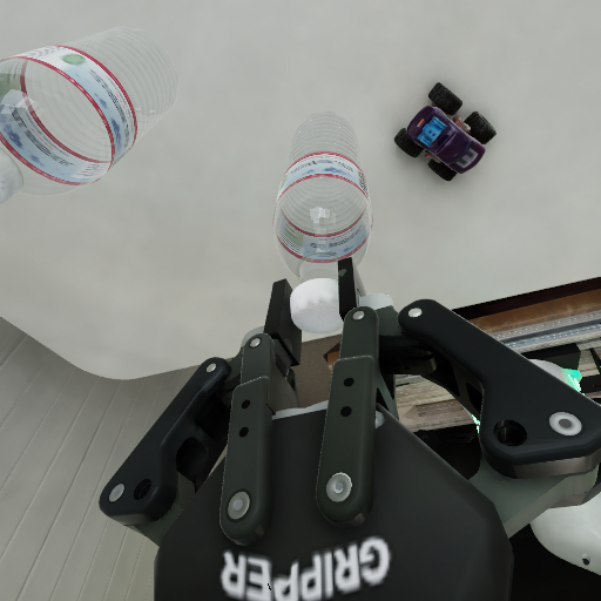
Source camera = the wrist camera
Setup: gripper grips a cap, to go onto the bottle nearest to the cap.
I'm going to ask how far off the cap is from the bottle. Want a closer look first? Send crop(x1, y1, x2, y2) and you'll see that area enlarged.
crop(250, 210, 390, 350)
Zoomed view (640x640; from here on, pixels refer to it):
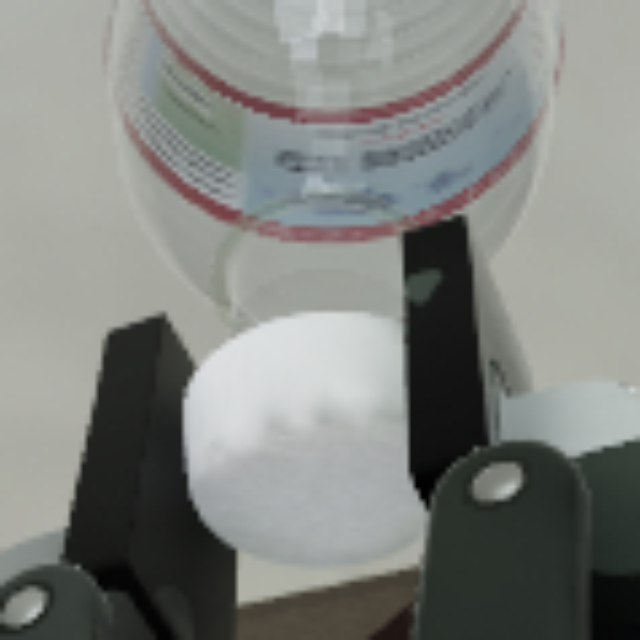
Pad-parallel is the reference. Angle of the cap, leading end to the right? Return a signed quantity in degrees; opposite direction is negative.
0
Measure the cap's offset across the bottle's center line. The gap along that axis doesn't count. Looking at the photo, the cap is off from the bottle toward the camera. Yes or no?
Yes
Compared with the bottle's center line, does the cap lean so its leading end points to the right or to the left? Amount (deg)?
4° left
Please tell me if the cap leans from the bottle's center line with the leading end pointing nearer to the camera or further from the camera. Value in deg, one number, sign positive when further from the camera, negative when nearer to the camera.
-6
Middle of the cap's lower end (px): (323, 404)
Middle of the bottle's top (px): (325, 343)
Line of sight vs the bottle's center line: 42°
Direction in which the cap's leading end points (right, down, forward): [-0.03, -0.77, 0.64]
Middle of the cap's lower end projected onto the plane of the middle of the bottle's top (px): (323, 281)
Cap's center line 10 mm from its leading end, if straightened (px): (322, 476)
